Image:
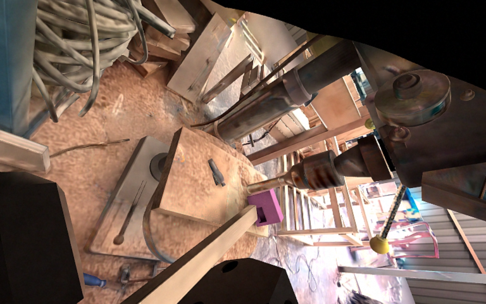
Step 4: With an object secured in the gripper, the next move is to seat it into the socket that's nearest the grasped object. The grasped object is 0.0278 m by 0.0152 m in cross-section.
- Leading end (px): (253, 212)
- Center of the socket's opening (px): (260, 215)
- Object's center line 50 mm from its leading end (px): (242, 222)
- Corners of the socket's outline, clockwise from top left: (254, 208), (261, 206), (266, 221), (259, 223)
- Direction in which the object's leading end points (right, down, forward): [0.43, -0.04, 0.90]
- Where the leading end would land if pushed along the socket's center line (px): (256, 208)
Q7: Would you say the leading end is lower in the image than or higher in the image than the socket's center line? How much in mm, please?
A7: Higher, 11.6 mm
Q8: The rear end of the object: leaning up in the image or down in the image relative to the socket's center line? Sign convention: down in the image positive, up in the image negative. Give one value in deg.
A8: 0
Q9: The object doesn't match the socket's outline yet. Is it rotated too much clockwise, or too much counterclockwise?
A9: It's rotated too much clockwise.
